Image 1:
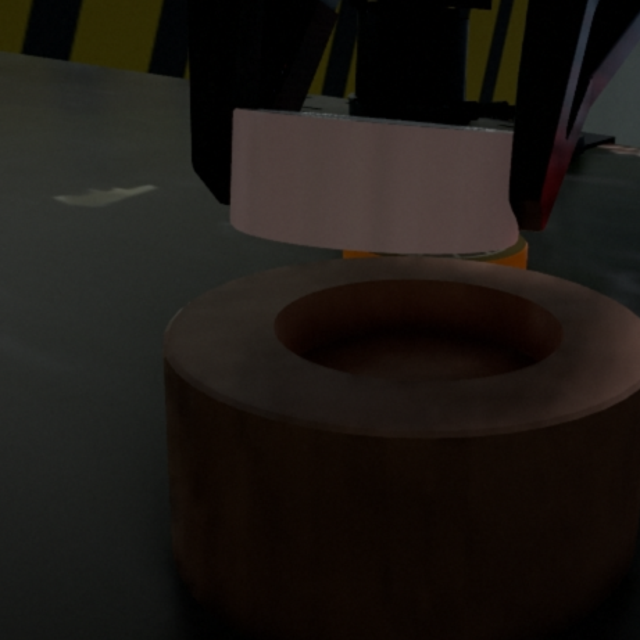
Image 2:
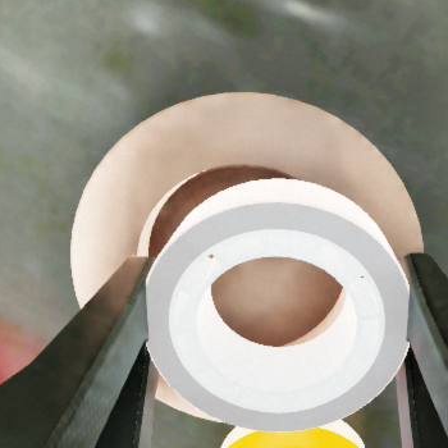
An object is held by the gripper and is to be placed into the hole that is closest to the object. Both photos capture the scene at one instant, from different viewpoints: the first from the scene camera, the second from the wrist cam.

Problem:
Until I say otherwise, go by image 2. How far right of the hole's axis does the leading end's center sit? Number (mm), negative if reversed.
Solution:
+7.7
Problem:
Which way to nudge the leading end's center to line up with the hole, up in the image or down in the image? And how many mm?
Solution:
Up, 0.7 mm
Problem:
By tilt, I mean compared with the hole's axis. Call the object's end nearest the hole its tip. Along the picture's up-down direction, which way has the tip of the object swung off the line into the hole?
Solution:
Upward
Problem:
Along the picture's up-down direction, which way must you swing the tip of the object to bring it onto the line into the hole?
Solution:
Downward
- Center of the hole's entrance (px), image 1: x=422, y=322
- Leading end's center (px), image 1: x=378, y=230
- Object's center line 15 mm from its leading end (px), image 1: x=383, y=135
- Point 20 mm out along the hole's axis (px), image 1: x=427, y=202
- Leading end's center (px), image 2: x=278, y=289
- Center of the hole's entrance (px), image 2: x=243, y=269
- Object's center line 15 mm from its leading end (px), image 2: x=276, y=322
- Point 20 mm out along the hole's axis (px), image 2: x=234, y=292
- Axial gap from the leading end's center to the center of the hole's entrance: 14.4 mm
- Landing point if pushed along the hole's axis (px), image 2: x=280, y=272
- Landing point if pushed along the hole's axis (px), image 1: x=376, y=316
